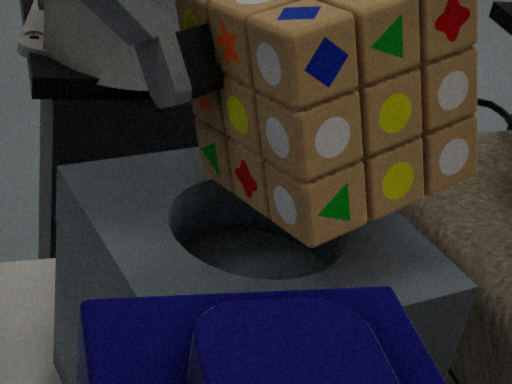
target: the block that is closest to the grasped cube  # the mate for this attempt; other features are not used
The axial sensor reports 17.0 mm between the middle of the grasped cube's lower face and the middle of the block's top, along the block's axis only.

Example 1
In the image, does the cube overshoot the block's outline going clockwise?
No.
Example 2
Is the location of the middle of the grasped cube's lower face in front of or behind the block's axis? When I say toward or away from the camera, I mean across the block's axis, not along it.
Behind
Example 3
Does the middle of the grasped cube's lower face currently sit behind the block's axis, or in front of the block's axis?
Behind
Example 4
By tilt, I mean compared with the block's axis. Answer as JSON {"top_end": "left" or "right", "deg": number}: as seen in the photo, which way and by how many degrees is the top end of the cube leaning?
{"top_end": "left", "deg": 15}
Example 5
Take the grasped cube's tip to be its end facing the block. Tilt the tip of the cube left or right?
Left
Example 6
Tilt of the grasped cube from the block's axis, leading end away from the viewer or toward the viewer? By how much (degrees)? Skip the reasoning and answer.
1° toward
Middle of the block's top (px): (258, 223)
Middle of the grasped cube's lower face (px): (335, 175)
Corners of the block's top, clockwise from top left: (56, 165), (312, 131), (479, 287), (176, 364)
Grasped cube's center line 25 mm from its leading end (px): (328, 95)
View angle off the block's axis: 56°
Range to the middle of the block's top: 26.2 cm
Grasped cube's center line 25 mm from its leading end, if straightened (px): (351, 97)
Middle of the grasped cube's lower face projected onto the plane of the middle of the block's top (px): (324, 224)
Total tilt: 15°
